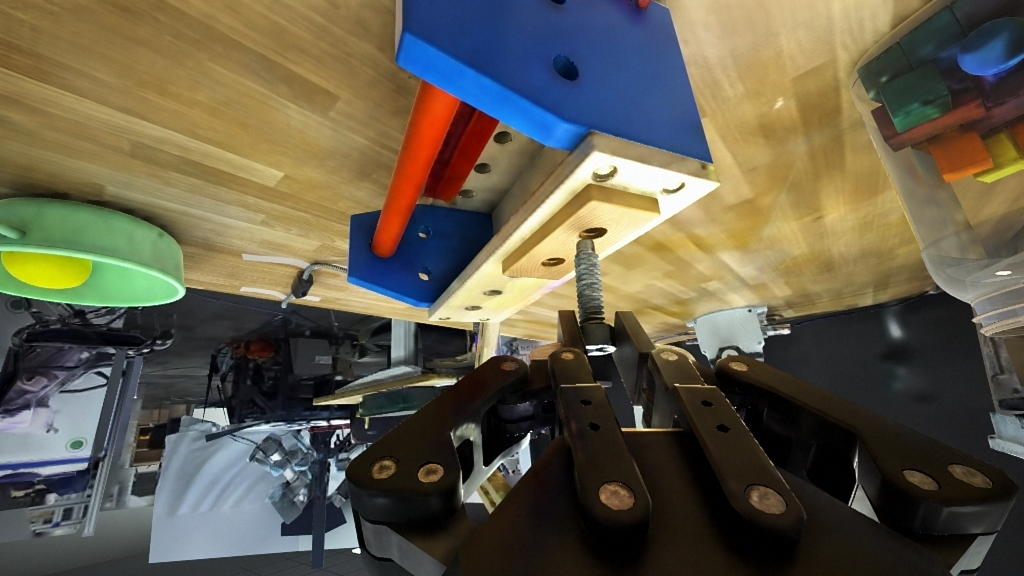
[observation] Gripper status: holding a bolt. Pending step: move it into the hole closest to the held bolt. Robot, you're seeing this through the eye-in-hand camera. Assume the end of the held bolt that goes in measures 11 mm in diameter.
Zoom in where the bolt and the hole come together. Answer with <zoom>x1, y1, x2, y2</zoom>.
<zoom>500, 200, 660, 360</zoom>
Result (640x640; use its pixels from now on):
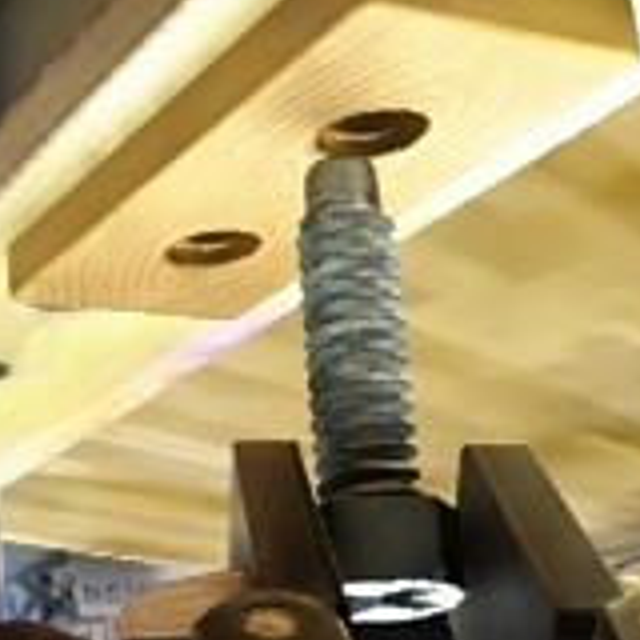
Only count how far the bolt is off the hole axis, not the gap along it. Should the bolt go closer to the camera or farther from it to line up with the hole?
Farther
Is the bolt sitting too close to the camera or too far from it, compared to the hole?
Too close
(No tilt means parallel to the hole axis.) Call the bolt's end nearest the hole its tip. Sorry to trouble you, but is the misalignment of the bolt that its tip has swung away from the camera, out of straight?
Yes
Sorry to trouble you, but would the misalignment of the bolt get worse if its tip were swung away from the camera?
Yes
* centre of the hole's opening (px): (373, 136)
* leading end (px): (339, 168)
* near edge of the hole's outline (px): (370, 111)
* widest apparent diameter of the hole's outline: 116 px
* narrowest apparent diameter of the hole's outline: 47 px
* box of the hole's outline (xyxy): [317, 109, 431, 160]
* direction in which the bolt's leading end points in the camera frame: [-0.02, -0.93, 0.36]
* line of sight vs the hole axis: 65.5 degrees
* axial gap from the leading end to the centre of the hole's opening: 0.0059 m
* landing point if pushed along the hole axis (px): (332, 123)
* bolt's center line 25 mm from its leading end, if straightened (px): (372, 373)
